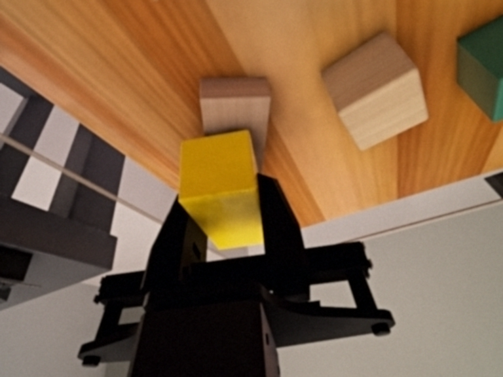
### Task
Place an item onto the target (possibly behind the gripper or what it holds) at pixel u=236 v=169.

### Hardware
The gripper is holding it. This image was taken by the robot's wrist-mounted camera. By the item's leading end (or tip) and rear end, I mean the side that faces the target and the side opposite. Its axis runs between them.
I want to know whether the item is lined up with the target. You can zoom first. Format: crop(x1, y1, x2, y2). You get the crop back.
crop(90, 20, 350, 280)
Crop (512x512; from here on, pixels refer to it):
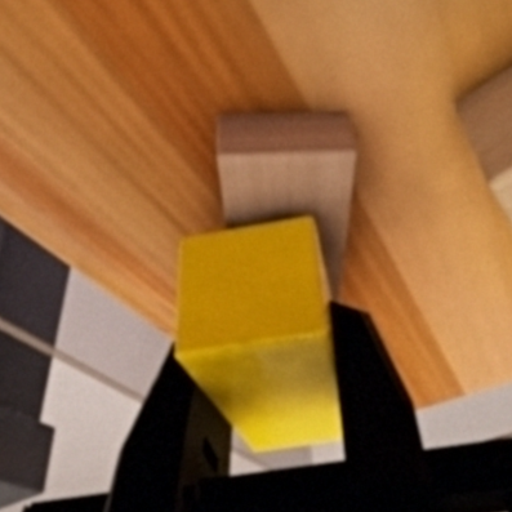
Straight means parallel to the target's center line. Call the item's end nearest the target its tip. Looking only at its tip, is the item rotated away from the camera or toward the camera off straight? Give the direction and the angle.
Toward the camera, 4°
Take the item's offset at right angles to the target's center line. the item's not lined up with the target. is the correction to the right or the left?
to the right
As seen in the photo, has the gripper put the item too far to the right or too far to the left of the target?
It has put it too far to the left.
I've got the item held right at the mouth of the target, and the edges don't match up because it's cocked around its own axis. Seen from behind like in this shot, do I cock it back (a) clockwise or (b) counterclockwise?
a
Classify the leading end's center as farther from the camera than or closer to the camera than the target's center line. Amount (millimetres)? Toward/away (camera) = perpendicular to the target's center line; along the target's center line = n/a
Closer, 0.5 mm
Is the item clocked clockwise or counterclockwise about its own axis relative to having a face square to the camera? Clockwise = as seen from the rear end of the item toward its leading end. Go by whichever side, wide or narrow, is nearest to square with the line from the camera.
Counterclockwise
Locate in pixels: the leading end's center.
(275, 301)
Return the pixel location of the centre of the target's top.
(288, 293)
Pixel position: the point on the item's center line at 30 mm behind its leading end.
(282, 406)
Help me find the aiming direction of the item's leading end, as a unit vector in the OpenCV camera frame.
[-0.10, -0.86, 0.51]
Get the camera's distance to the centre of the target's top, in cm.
14.3 cm
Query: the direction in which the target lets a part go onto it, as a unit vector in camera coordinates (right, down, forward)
[-0.12, -0.82, 0.56]
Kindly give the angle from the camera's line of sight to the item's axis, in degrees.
56 degrees
